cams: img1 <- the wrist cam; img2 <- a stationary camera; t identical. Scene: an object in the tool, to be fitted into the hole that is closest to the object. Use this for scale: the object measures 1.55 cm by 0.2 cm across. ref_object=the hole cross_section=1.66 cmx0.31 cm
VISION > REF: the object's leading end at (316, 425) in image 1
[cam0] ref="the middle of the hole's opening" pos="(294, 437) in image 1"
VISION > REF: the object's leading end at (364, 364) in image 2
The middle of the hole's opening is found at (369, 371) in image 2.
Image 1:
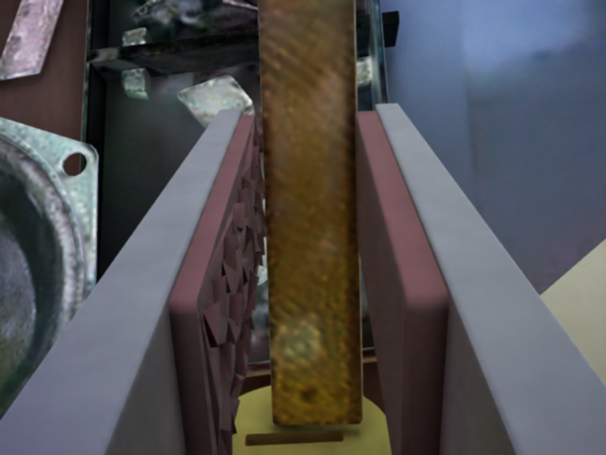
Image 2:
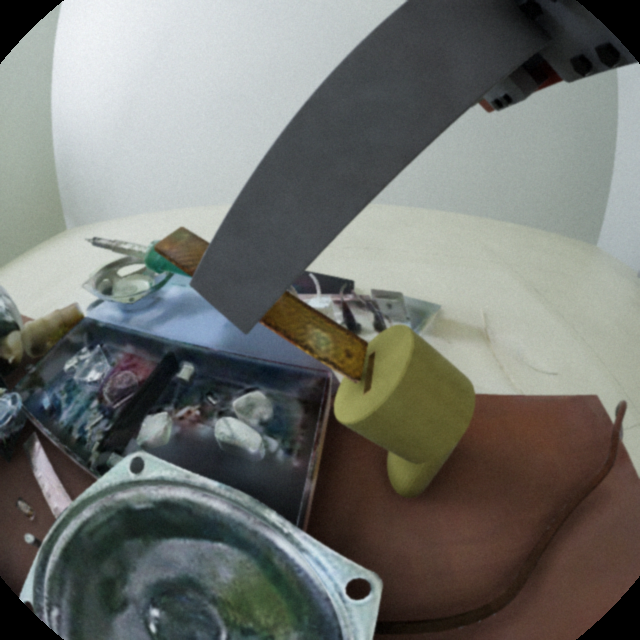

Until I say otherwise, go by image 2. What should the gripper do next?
Swing the object's rear end 4° toward the top of the picture and 5° nearer to the camera, pivoting on its leading end. Roll it 10° anticlockwise, as seen from its rear end. Move the object 0.9 mm toward the bottom of the picture and 4.1 mm nearer to the camera. Then slide it straight in.
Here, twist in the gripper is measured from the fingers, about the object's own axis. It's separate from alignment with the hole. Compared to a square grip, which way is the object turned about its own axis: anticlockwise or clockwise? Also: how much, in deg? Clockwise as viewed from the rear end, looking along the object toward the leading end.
10° clockwise
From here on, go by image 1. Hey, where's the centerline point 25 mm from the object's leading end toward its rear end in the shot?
(312, 285)
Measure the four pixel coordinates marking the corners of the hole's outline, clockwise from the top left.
(245, 434), (343, 429), (344, 441), (244, 446)
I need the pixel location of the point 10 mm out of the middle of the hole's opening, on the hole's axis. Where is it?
(290, 386)
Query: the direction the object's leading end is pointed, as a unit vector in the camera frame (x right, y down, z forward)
[0.03, 0.97, 0.23]
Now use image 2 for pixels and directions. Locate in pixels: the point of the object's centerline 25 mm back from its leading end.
(293, 319)
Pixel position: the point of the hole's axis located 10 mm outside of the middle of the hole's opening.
(342, 352)
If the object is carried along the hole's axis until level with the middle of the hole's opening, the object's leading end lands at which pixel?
(367, 365)
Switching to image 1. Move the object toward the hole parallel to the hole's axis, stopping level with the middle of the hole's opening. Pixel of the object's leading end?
(317, 430)
